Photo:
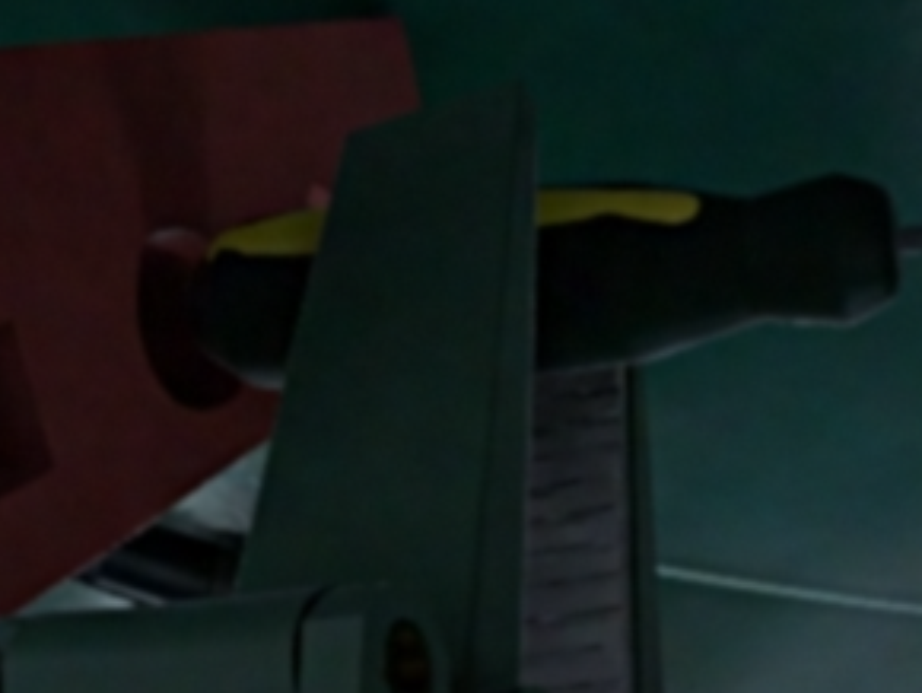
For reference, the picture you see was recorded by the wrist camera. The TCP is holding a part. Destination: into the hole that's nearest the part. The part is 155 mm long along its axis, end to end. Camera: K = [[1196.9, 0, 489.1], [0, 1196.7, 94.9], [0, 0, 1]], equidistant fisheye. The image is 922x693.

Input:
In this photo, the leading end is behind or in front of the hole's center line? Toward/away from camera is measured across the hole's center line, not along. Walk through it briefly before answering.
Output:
Leading end at x=207, y=306, hole at x=193, y=320
Gap along the axis ≈ 1.1 mm
Pushed straight in, it lands at x=201, y=307
Its miss has a component of 9.5 px away from the viewer
Scale that way ≈ 4.08 px/mm
Offset = 9.5 / 4.08 = 2.3 mm
So: behind
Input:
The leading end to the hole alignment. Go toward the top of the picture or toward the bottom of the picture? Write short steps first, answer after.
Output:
Leading end at x=207, y=306, hole at x=193, y=320
Gap along the axis ≈ 1.1 mm
Pushed straight in, it lands at x=201, y=307
Its miss has a component of 12.2 px toward the top of the picture
Scale that way ≈ 7.17 px/mm
Offset = 12.2 / 7.17 = 1.7 mm
So: down
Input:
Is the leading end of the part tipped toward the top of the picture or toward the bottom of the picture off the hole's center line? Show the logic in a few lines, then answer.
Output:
Leading end at x=207, y=306
50 mm back along its center line: x=536, y=281
If it were straight, that would be at x=544, y=248
The difference has a component of 30.9 px toward the bottom of the picture
At about 8.26 px/mm, that's 30.9 / 8.26 = 3.7 mm
Its back end leans asin(3.7 / 50) = 4° that way, so its leading end points toward the top of the picture
So: up
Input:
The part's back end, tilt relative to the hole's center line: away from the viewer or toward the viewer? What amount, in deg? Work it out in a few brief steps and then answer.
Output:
If it were straight, the part would be seen about 56° from end-on
It's seen about 51° from end-on
Its back end leans 56 - 51 = 5° toward the viewer, so its leading end points away from the viewer
So: toward, 5°
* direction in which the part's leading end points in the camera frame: [-0.90, 0.14, 0.42]
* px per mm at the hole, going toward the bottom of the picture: 7.2
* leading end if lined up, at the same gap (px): x=200, y=319
